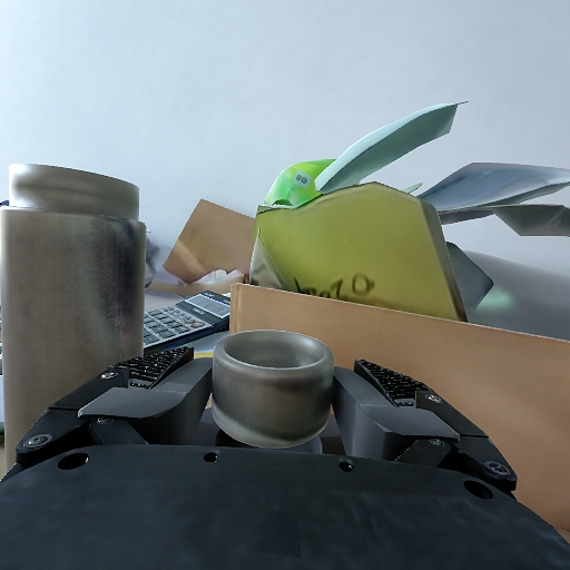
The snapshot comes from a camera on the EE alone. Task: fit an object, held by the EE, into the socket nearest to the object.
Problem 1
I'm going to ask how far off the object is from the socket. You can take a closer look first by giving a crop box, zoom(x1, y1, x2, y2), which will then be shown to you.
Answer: zoom(110, 270, 390, 550)
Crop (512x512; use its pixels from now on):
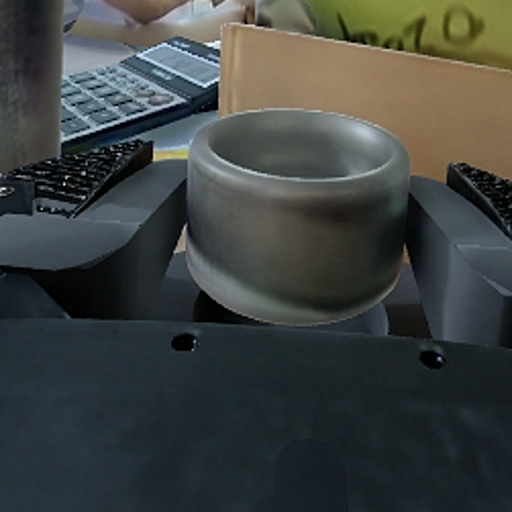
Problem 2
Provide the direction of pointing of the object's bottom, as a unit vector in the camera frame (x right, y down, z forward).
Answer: [-0.07, 0.99, 0.13]
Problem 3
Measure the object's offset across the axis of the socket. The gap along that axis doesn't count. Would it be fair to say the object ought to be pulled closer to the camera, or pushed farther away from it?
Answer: pushed
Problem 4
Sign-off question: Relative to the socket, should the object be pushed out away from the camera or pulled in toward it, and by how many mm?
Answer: Out away from the camera, 14.8 mm
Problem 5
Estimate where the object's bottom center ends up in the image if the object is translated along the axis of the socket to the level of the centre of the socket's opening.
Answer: [287, 341]
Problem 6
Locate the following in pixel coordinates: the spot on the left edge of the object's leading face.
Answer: [191, 251]
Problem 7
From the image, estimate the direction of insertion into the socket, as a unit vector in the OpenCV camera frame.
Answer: [-0.08, 0.99, 0.11]
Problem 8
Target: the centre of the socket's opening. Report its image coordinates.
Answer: [291, 309]
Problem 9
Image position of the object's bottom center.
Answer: [294, 258]
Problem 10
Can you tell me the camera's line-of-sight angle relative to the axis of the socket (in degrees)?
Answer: 55°
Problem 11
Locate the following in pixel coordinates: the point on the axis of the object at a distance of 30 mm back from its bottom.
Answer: [300, 160]
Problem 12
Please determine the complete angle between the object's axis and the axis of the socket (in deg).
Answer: 1°
